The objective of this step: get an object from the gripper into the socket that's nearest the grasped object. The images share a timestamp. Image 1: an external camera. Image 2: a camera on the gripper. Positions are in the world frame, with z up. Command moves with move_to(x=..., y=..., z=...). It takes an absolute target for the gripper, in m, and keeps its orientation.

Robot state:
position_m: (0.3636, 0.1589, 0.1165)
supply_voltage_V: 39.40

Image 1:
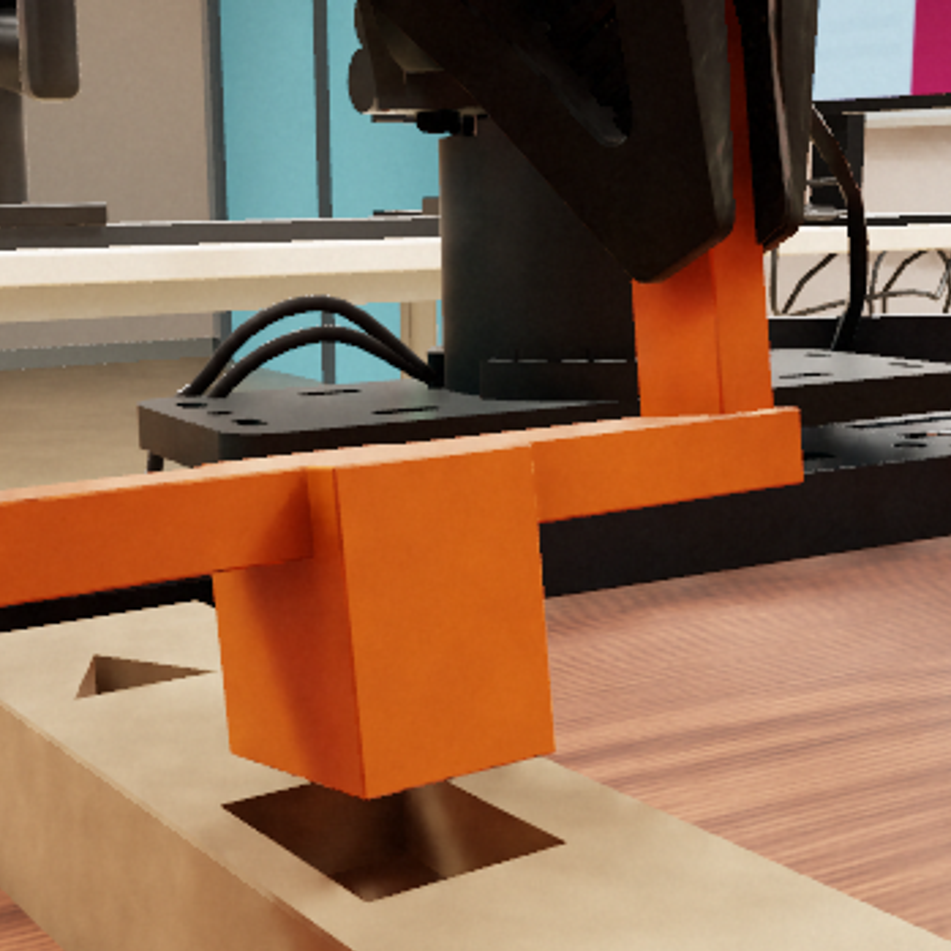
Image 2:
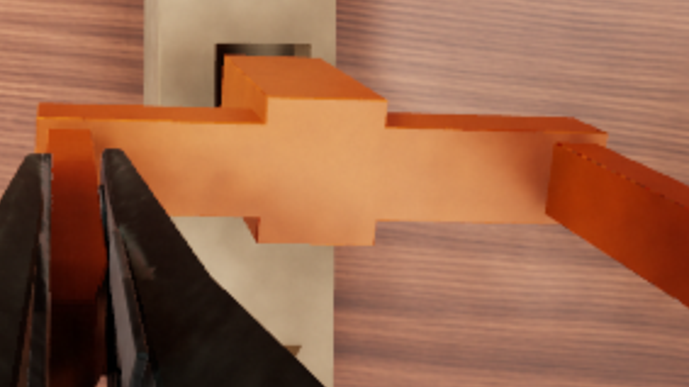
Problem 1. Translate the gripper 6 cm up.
move_to(x=0.3636, y=0.1589, z=0.1765)
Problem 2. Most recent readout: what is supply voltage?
39.40 V
